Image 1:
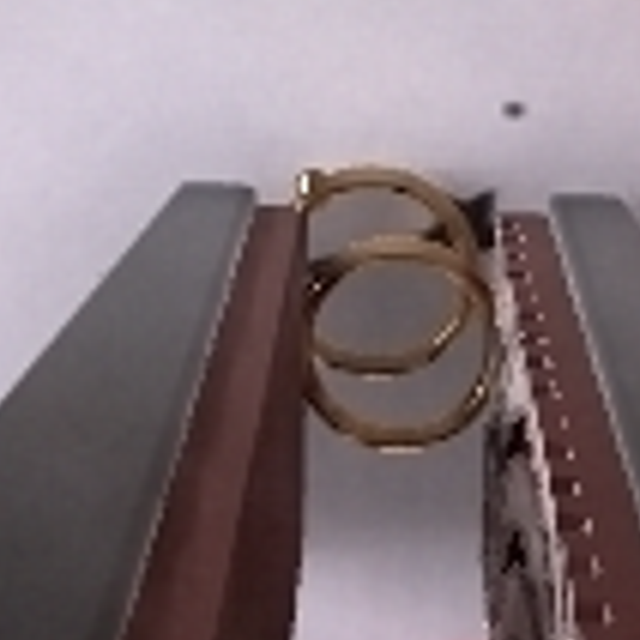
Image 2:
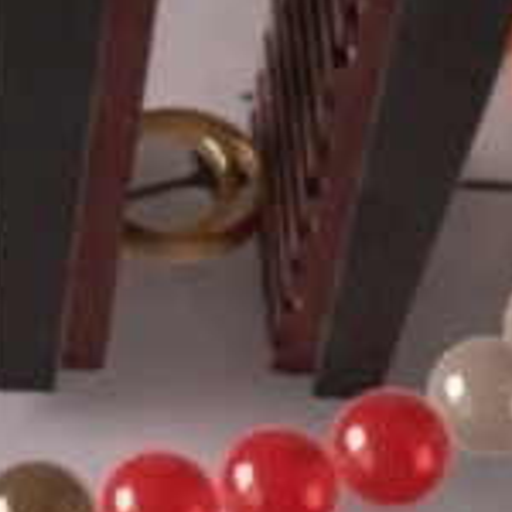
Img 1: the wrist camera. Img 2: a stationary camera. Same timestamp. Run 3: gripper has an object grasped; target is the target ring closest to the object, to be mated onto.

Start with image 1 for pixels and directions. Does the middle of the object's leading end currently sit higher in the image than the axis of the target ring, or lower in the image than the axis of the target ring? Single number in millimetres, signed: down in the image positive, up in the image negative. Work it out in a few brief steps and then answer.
Leading end at (404, 337), target ring at (368, 271)
Gap along the axis ≈ 1.6 mm
Pushed straight on, it lands at (405, 330)
Its miss has a component of 59.2 px down in the image
Scale that way ≈ 16.69 px/mm
Offset = 59.2 / 16.69 = 3.5 mm
=> 3.5
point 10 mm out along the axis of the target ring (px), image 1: (353, 312)
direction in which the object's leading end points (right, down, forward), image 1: [-0.02, -0.40, 0.92]
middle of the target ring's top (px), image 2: (144, 170)
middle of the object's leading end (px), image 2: (182, 193)
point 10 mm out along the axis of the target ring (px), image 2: (149, 75)
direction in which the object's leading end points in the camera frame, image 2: [-0.06, 0.66, 0.75]
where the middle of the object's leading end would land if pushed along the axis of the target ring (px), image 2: (181, 208)
